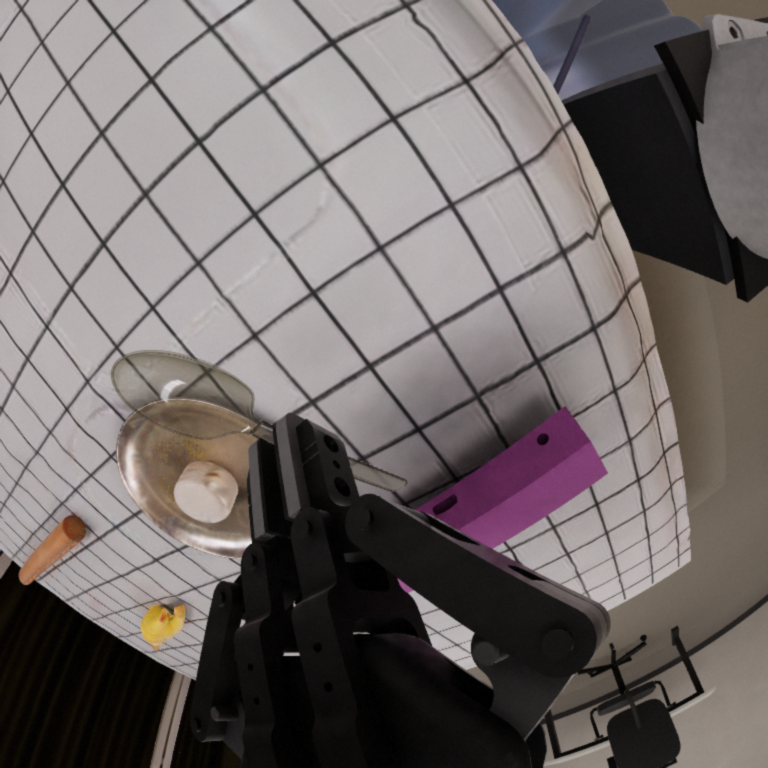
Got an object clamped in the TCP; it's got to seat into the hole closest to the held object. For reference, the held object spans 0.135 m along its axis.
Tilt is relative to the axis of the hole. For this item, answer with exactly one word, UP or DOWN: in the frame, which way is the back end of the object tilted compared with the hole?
DOWN

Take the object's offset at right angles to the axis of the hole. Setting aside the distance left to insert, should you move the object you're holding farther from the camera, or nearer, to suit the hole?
Nearer

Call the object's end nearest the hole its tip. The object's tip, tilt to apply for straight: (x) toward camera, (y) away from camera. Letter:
x

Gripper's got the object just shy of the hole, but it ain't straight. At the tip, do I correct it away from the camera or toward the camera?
Toward
